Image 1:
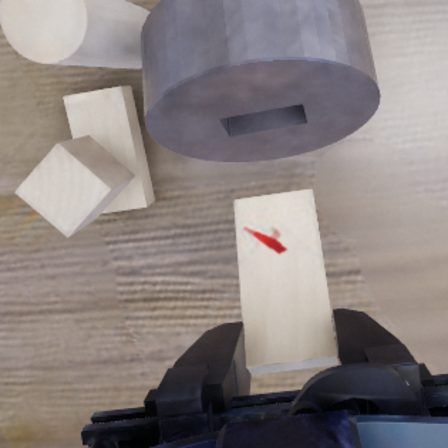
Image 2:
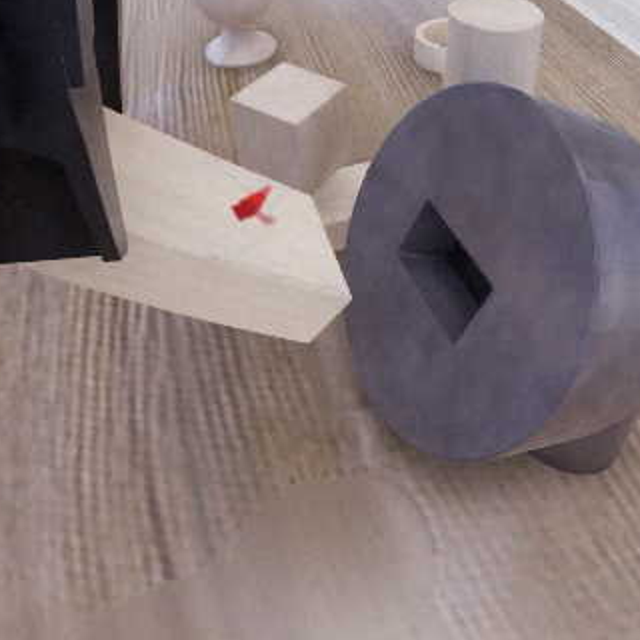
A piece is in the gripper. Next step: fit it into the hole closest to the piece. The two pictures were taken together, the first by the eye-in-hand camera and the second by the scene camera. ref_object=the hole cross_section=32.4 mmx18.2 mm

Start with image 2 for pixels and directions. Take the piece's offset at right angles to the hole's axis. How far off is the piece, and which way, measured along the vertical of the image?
2.0 mm toward the bottom
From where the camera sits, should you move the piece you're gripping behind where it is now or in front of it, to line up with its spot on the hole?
In front
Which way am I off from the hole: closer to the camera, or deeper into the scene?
Deeper into the scene.
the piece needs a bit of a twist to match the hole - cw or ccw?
ccw
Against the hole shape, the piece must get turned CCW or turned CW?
CCW
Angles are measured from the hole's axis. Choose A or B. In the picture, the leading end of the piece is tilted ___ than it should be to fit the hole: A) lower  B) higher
A
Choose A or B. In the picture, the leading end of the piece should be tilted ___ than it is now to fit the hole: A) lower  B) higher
B
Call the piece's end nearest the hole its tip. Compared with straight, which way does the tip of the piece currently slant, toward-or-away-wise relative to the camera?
Away from the camera
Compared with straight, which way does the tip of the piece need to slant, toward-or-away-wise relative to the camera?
Toward the camera
